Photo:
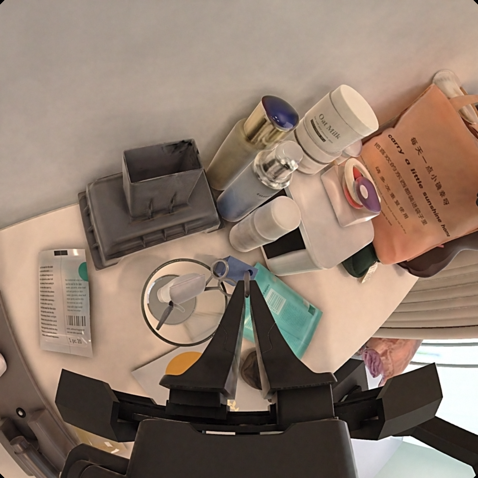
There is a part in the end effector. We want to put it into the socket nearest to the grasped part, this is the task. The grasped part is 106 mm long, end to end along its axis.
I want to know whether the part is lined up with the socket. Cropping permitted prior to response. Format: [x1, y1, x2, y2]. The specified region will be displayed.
[190, 230, 290, 330]
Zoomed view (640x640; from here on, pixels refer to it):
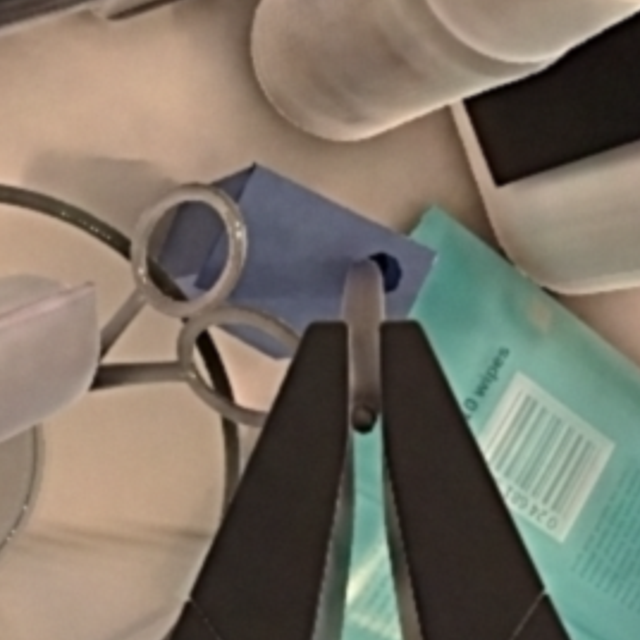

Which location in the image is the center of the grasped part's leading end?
(364, 273)

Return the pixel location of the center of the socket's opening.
(381, 273)

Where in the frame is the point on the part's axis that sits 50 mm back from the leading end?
(365, 325)

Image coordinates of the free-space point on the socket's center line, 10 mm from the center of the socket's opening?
(387, 277)

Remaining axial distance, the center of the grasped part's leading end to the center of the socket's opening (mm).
Can't tell exactly from nearly end-on: roughly 0 to 6 mm. A look from the side would help.

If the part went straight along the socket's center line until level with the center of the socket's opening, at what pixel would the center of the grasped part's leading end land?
(364, 272)

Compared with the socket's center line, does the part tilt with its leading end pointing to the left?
No

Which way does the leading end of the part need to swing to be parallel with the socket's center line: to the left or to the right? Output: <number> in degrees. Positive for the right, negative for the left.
-4

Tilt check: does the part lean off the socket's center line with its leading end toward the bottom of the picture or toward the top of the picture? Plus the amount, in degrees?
Up, 4°

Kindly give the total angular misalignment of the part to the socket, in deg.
6°
